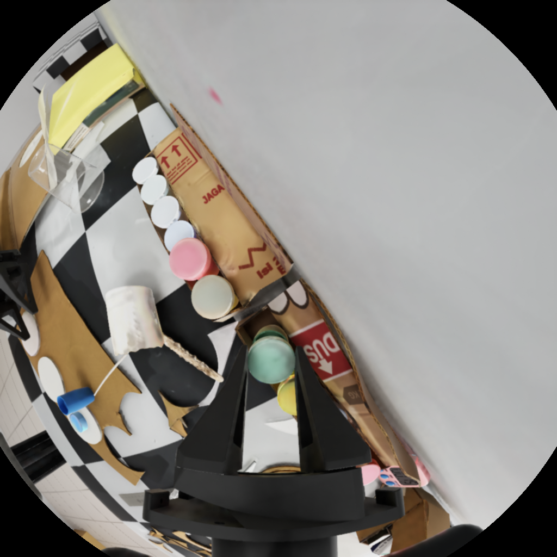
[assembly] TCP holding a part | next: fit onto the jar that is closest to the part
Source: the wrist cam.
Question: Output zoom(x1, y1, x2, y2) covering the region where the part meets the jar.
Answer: zoom(230, 300, 330, 400)
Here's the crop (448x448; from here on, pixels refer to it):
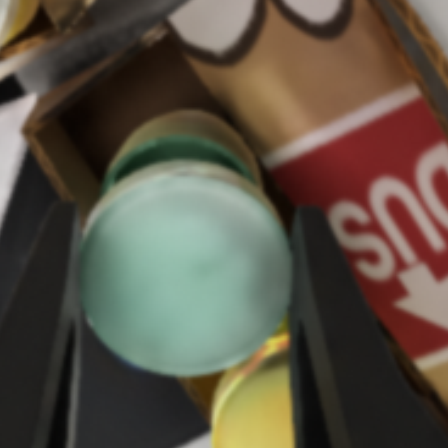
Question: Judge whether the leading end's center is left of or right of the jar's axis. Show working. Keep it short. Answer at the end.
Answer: Leading end at (184, 259), jar at (180, 217)
Gap along the axis ≈ 4.6 mm
Pushed straight on, it lands at (185, 251)
Its miss has a component of 5.0 px right
Scale that way ≈ 6.63 px/mm
Offset = 5.0 / 6.63 = 0.8 mm
So: right
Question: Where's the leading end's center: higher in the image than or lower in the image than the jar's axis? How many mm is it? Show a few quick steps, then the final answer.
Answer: Leading end at (184, 259), jar at (180, 217)
Gap along the axis ≈ 4.6 mm
Pushed straight on, it lands at (185, 251)
Its miss has a component of 34.8 px down in the image
Scale that way ≈ 6.37 px/mm
Offset = 34.8 / 6.37 = 5.5 mm
So: 5.5 mm lower
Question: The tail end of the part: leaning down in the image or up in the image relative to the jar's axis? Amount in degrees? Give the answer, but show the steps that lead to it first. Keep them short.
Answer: Leading end at (184, 259)
10 mm back along its center line: (186, 282)
If it were straight, that would be at (182, 278)
The difference has a component of 4.8 px down in the image
At about 6.89 px/mm, that's 4.8 / 6.89 = 0.7 mm
Its tail end leans asin(0.7 / 10) = 4° that way, so its leading end points up in the image
So: 4° down
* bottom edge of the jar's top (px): (180, 296)
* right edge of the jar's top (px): (264, 217)
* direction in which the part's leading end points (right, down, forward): [-0.06, 0.02, 1.00]
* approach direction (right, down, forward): [0.00, 0.09, 1.00]
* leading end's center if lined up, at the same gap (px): (179, 223)
